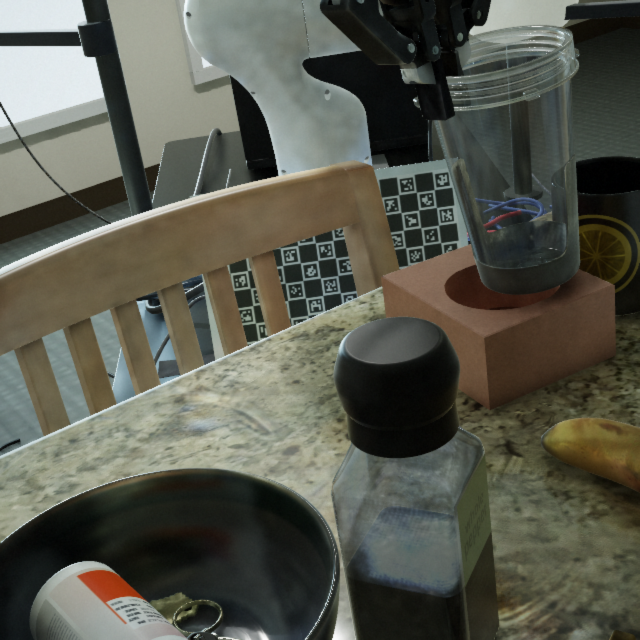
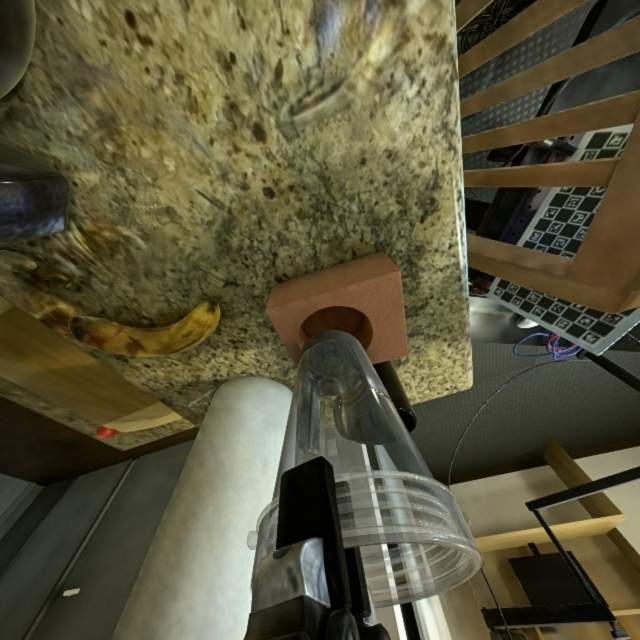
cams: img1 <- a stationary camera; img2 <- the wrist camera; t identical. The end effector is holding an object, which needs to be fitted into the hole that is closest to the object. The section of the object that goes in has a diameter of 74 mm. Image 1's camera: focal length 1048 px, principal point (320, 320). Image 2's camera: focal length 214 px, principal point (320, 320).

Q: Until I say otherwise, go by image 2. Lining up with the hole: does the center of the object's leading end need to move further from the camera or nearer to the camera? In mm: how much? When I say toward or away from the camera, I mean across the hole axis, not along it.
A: 19 mm nearer
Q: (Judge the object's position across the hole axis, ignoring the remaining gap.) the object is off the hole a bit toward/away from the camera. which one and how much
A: away, 19 mm
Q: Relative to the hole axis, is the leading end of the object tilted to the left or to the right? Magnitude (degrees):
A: 1 deg left
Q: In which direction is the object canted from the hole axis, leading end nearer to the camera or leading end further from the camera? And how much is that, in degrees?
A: 6 deg further
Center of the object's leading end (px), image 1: (530, 272)
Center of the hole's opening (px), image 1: (501, 283)
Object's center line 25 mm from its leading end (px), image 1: (524, 240)
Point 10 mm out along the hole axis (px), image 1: (500, 270)
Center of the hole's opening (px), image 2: (335, 338)
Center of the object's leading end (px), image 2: (331, 356)
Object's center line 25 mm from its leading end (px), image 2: (333, 372)
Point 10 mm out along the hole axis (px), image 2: (336, 344)
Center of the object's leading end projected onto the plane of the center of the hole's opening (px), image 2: (330, 352)
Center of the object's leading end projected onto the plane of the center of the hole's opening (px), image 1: (530, 280)
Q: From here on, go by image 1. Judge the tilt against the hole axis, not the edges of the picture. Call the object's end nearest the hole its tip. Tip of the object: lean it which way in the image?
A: Left
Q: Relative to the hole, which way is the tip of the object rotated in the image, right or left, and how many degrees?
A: Right, 6 degrees
